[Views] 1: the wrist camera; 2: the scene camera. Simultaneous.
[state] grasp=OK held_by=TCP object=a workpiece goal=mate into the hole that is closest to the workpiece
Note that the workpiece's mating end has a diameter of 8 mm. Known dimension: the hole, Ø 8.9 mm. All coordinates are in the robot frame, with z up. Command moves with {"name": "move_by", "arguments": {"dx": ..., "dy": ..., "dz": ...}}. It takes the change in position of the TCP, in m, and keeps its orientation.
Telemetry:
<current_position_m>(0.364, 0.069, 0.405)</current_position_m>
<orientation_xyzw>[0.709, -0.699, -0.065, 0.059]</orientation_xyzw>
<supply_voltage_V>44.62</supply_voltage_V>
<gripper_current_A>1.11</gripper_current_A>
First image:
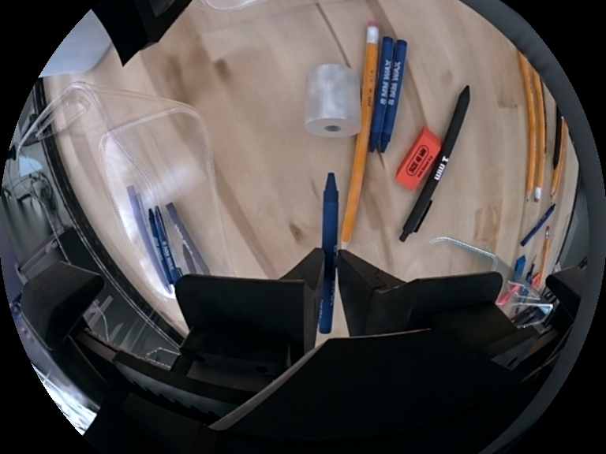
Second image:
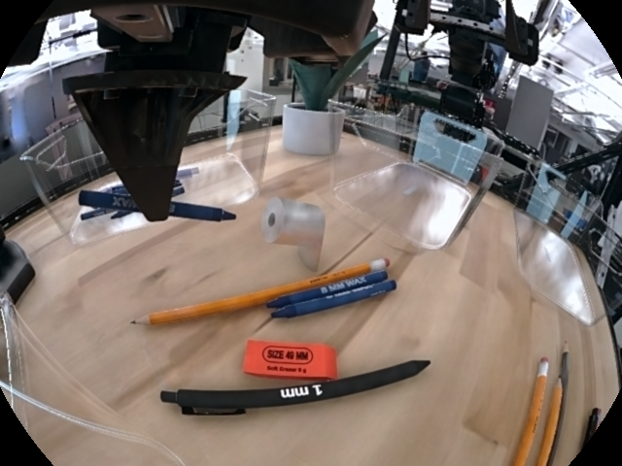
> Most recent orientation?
[0.709, -0.699, -0.065, 0.059]
